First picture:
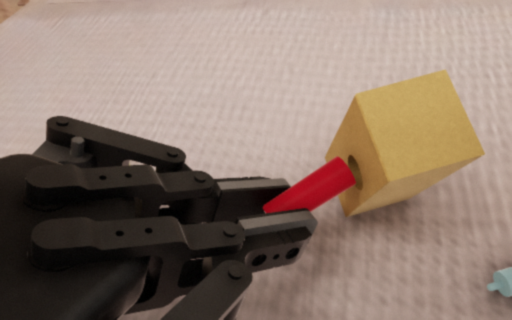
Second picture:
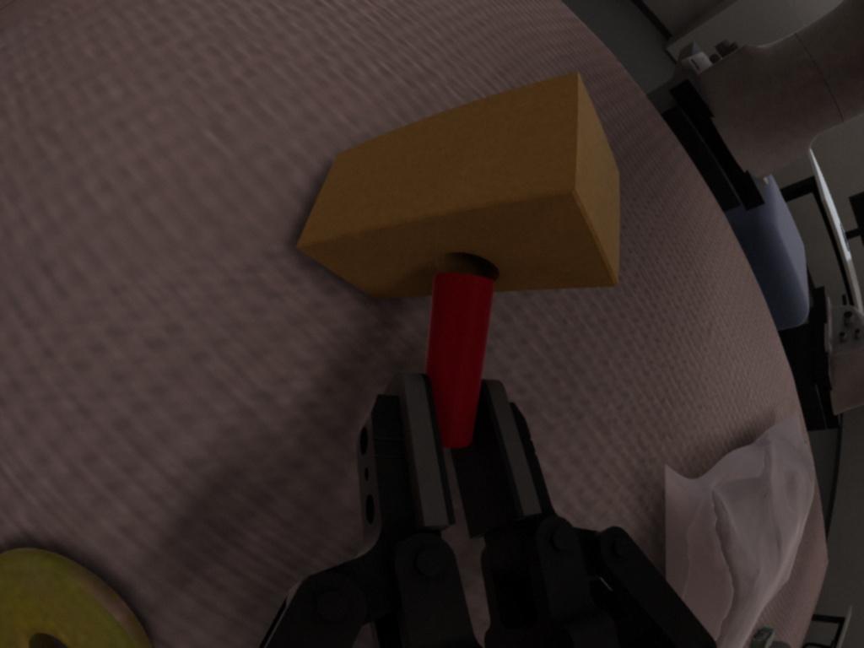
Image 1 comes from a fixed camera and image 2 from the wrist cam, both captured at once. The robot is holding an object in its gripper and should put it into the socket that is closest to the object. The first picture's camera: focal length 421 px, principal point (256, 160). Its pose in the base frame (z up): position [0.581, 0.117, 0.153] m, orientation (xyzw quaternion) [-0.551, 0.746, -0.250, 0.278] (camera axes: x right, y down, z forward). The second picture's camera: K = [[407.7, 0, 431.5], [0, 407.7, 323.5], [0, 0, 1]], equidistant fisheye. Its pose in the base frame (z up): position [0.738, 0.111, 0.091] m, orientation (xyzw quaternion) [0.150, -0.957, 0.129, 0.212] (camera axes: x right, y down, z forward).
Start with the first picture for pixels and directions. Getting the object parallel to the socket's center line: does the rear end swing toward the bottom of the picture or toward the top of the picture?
Up

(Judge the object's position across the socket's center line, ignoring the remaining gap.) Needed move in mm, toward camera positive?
-1 mm

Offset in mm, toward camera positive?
1 mm

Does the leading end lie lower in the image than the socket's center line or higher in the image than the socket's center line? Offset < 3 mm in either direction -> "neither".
neither

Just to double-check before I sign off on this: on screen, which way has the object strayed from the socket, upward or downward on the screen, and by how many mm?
Upward, 2 mm
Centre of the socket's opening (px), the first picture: (355, 172)
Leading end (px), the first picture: (345, 170)
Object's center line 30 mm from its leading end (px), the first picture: (289, 206)
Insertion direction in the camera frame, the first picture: [0.96, -0.27, 0.07]
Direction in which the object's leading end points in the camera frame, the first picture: [0.84, -0.53, 0.08]
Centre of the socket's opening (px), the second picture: (467, 269)
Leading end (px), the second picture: (464, 279)
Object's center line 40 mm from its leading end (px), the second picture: (444, 440)
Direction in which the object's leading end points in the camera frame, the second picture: [0.12, -0.99, 0.05]
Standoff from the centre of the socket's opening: 4 mm
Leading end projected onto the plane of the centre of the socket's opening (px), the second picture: (467, 265)
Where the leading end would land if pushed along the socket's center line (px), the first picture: (354, 168)

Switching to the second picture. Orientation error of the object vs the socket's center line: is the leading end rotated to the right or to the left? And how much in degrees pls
Left, 6°

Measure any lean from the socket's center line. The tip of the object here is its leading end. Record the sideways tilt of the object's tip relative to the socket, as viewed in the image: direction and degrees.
Left, 6°
